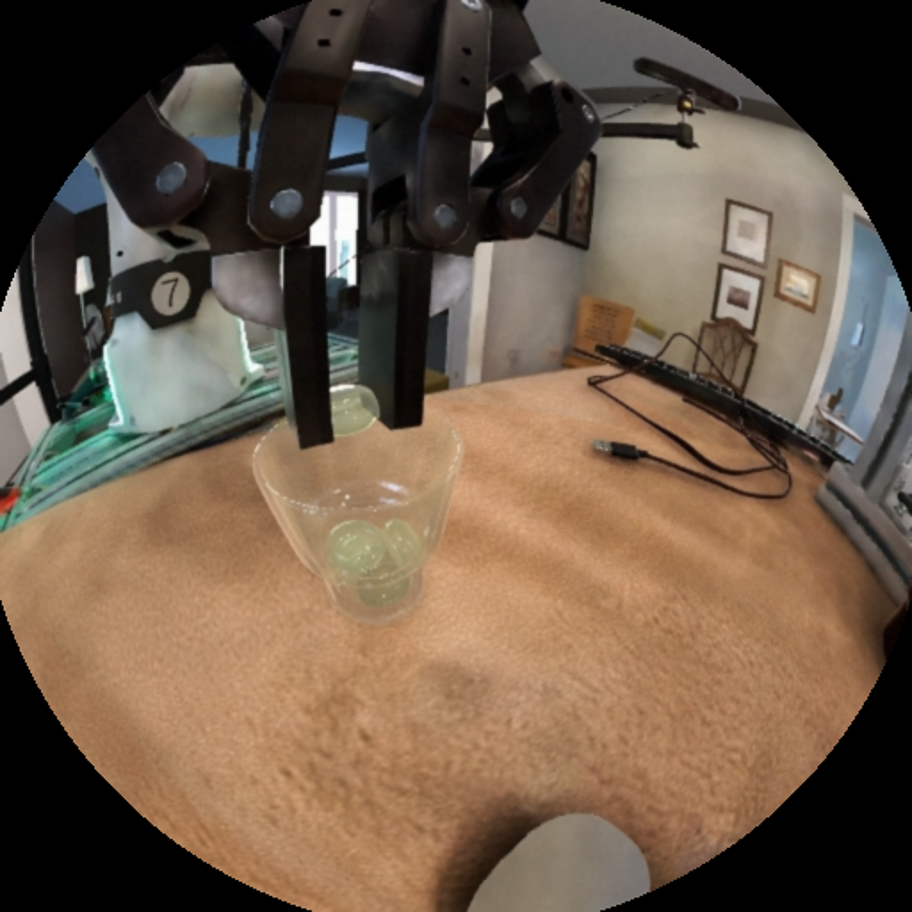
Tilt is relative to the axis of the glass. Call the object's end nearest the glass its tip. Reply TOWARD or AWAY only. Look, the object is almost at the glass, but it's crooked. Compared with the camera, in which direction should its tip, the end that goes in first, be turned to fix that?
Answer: AWAY
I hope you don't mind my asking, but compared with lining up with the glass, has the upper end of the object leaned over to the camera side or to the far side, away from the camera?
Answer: Far side
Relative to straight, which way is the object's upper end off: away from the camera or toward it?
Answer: Its upper end is off away from the camera.
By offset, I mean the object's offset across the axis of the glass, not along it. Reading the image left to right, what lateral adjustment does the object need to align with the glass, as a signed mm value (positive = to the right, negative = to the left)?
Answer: +2 mm
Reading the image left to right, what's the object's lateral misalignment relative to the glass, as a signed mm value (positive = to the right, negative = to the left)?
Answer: -2 mm
